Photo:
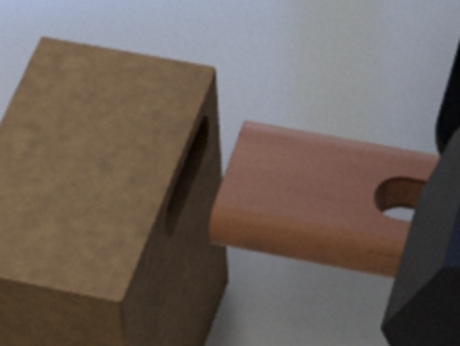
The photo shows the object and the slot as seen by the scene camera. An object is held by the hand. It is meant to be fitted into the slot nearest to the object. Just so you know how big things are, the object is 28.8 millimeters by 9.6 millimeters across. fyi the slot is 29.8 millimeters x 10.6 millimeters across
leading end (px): [228, 181]
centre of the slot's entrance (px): [187, 176]
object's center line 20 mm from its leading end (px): [327, 199]
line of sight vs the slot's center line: 77°
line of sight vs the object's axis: 78°
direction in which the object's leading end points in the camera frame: [-0.95, -0.18, 0.25]
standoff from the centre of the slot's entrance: 9.9 mm
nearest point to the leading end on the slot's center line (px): [234, 185]
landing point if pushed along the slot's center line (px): [180, 172]
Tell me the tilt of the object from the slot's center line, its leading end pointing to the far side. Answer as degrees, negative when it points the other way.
-1
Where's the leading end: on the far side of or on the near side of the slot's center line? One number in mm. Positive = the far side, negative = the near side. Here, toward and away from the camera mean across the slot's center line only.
-6.5
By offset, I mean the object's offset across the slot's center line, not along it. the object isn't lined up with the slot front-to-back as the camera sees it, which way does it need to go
back, away from the camera
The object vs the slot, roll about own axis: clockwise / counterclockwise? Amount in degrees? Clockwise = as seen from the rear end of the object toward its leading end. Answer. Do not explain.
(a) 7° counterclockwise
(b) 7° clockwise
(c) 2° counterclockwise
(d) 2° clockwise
c
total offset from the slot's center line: 6.5 mm
